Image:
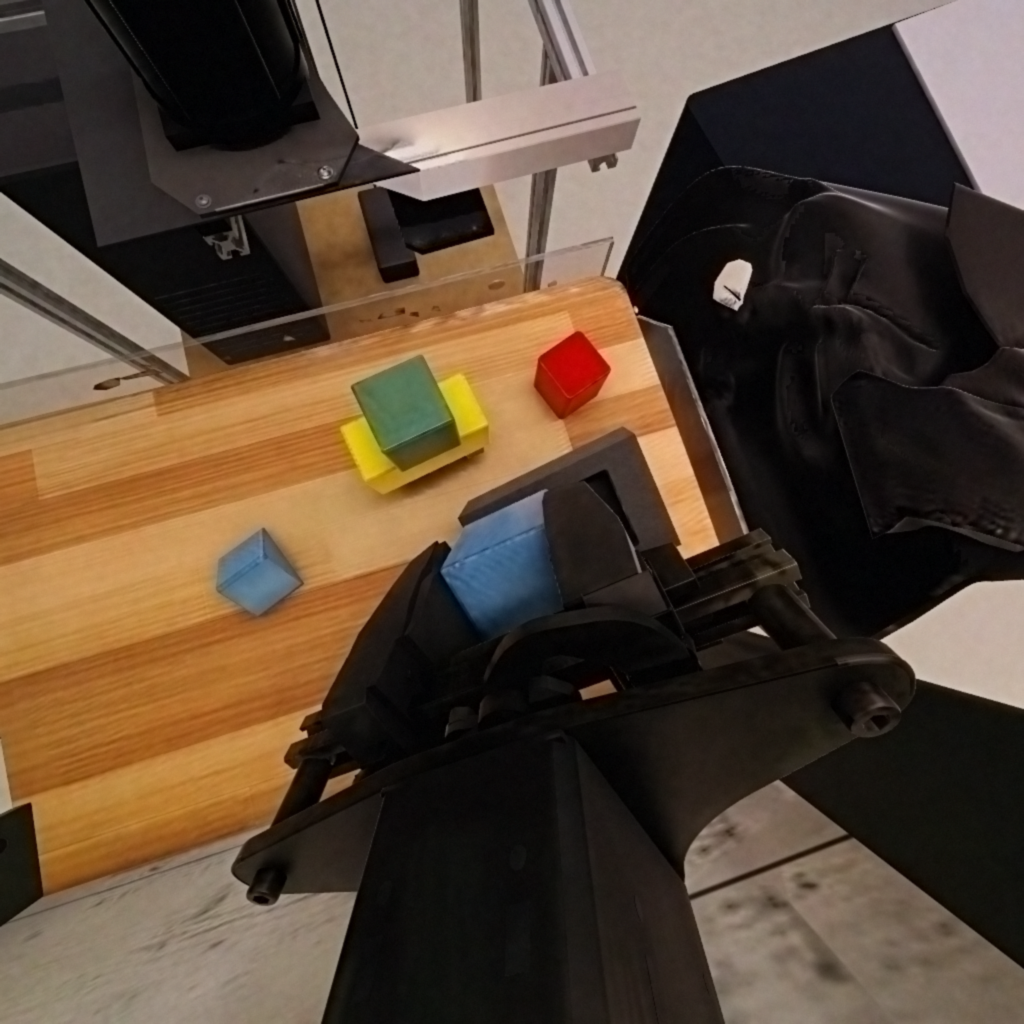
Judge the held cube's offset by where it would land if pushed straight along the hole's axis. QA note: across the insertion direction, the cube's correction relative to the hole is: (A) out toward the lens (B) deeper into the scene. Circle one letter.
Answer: B

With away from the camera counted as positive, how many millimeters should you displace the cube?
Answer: 8.1 mm

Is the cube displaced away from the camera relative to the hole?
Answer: No

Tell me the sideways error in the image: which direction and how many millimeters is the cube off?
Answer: Left, 20.6 mm

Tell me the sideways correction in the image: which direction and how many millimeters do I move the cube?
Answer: Right, 20.6 mm

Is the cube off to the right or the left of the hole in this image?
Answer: The left
